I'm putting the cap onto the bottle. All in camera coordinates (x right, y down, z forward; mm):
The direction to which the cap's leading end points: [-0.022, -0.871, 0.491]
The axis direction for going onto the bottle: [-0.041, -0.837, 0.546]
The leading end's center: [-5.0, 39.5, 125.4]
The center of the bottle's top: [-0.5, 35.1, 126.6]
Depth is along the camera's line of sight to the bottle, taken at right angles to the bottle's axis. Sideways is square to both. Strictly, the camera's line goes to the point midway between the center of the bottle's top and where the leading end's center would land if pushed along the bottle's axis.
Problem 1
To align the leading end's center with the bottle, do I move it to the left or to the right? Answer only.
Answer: Right
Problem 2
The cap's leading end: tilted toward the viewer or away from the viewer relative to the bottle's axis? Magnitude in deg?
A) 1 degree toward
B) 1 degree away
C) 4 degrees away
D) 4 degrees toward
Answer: D
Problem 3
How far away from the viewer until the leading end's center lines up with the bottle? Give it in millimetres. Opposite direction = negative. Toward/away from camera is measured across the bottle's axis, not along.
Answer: -1.4
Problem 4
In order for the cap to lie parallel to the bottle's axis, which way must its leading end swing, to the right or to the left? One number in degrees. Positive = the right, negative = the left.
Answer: -1
